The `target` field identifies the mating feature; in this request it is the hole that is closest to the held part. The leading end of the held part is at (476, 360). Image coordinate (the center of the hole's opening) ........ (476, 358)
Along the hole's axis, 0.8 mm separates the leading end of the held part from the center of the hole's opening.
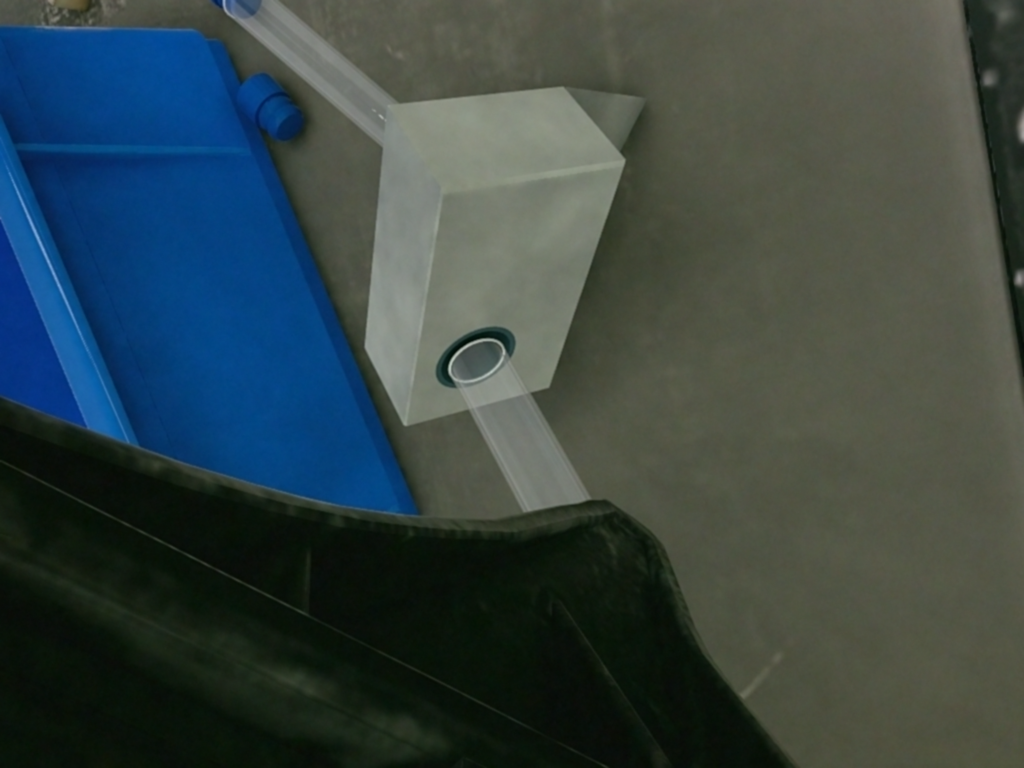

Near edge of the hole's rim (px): (464, 339)
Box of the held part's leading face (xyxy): [448, 338, 504, 381]
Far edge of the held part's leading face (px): (485, 375)
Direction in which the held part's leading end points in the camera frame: [-0.41, -0.72, 0.56]
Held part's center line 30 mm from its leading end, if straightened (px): (546, 478)
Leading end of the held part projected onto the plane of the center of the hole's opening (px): (474, 357)
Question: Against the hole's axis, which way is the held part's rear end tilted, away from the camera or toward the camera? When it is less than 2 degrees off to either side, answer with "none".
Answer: Toward
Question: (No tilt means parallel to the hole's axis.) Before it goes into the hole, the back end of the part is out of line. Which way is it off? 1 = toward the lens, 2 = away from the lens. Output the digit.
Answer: 1
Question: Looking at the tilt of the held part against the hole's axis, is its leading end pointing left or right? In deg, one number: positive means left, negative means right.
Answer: -1
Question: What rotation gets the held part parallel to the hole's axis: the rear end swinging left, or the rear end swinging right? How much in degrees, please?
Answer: Right, 1 degree
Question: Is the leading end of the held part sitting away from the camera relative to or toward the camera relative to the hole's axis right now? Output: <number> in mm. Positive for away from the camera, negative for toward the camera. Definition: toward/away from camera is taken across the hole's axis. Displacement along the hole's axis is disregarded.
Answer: -0.4
